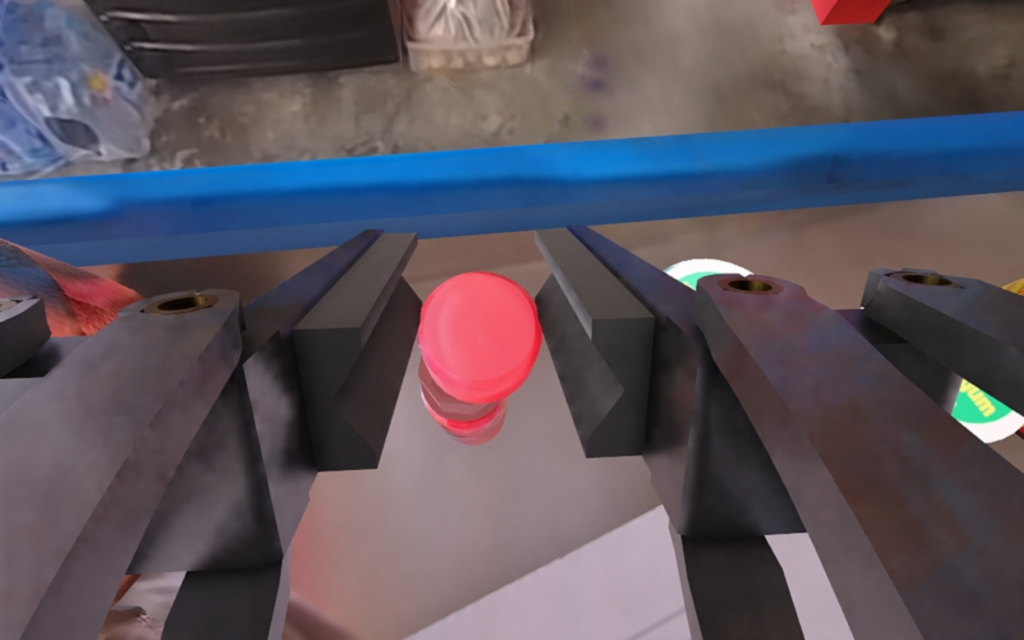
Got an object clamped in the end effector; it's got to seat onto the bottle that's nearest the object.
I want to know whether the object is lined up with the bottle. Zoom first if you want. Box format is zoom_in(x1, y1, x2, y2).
zoom_in(360, 230, 600, 470)
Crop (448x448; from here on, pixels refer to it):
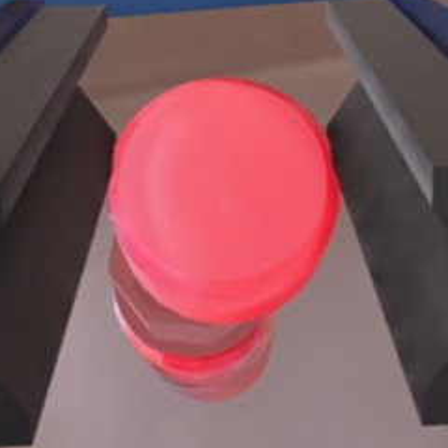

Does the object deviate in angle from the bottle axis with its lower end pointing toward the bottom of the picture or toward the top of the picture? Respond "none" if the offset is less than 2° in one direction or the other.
none

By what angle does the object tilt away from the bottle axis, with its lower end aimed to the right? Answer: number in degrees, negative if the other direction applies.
-1

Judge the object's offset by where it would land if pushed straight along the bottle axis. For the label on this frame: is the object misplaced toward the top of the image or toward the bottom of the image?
Top

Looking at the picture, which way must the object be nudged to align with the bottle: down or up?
Down

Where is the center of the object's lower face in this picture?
(224, 220)

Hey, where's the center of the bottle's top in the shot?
(187, 249)

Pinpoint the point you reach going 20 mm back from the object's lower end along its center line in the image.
(223, 176)

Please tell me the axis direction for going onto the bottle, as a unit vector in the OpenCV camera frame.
[-0.03, 0.33, 0.94]

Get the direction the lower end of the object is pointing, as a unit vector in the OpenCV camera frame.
[-0.05, 0.32, 0.95]

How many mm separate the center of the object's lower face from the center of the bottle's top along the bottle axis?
Can't tell exactly when looking along the axis: probably 5 to 21 mm. A side view would help.

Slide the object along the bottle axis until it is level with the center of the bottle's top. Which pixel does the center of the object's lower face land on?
(226, 236)
